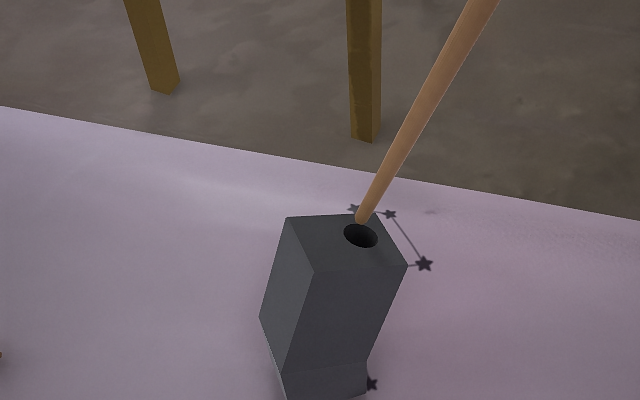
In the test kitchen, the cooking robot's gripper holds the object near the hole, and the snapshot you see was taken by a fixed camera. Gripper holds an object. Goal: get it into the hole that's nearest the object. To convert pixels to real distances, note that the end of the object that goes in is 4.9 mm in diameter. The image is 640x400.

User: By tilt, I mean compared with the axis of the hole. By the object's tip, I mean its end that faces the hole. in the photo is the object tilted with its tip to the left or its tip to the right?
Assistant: left
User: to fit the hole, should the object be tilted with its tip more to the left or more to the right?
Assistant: right
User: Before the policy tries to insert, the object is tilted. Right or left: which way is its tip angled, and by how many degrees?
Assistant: Left, 7.1 degrees
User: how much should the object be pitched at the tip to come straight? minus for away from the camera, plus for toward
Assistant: +6.9°
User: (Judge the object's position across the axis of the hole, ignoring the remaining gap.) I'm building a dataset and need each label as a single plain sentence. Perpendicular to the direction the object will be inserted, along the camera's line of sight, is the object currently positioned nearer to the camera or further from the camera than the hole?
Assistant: It is positioned further from the camera.
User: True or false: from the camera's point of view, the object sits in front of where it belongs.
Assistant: False
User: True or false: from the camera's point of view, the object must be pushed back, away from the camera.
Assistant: False
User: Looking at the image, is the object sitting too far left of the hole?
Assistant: Yes
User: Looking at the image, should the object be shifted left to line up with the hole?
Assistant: No
